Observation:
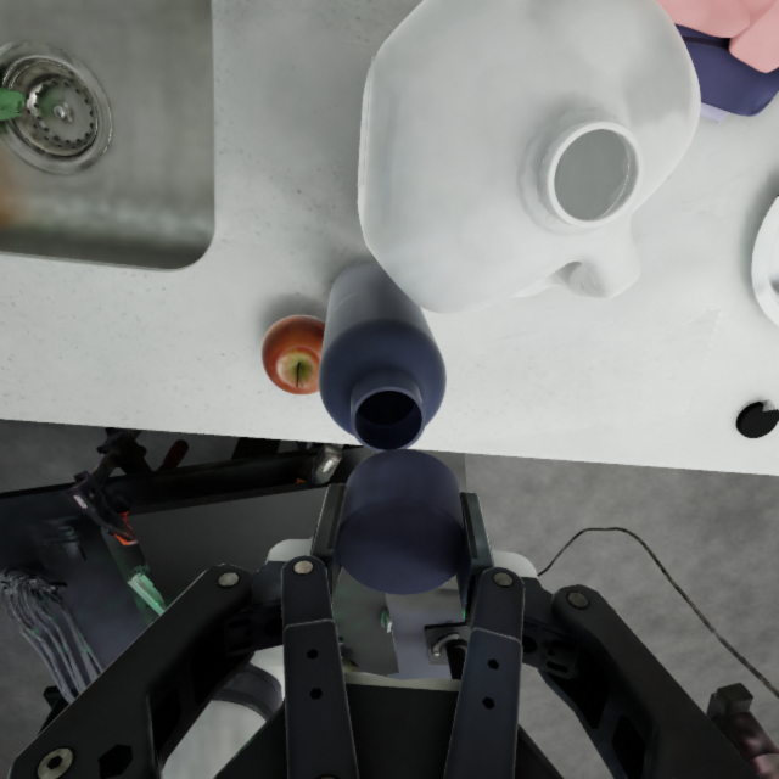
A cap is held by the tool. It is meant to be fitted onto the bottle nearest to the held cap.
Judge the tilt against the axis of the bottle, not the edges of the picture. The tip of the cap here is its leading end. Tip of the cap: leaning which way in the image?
Right

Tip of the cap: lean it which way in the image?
Left

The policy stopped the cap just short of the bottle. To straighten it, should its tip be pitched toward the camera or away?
Its tip should be pitched away from the camera.

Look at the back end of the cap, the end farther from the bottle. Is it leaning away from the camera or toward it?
Away

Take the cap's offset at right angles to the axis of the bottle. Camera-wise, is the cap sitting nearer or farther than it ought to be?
nearer
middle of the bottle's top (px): [388, 421]
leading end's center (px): [402, 495]
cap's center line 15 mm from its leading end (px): [401, 523]
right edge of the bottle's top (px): [426, 415]
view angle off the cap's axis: 39.8°
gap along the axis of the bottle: 61.8 mm
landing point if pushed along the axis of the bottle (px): [390, 416]
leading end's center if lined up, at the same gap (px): [399, 501]
